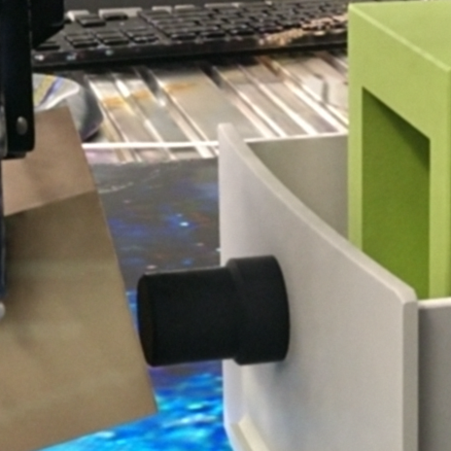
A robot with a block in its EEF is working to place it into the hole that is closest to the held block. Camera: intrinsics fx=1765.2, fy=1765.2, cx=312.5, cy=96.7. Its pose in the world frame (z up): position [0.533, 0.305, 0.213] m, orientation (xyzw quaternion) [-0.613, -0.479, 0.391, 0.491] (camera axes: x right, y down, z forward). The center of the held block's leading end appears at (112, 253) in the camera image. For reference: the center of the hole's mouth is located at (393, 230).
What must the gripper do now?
Swing the block's rear end 12 deg up in the image and 5 deg toward the camera, pivoting on its leading end. Turn it 6 deg counterclockwise, as seen from its rear end. Then slide it straight in.
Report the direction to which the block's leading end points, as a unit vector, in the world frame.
[0.02, 0.97, 0.23]
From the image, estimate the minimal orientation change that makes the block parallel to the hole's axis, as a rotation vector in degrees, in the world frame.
[-13, 0, 1]
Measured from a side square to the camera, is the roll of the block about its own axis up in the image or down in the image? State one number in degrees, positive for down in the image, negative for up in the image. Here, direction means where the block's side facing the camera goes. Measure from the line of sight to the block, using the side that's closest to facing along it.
25
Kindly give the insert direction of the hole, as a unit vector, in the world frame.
[0.00, 1.00, 0.00]
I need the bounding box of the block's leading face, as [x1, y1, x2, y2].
[68, 103, 160, 414]
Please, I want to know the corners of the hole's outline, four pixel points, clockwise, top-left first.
(361, 85), (430, 139), (428, 390), (361, 307)
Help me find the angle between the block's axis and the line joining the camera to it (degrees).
89
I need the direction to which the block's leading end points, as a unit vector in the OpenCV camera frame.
[0.95, -0.27, 0.15]
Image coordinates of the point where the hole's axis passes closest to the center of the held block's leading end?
(112, 252)
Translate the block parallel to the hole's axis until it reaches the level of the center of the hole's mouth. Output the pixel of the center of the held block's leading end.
(393, 231)
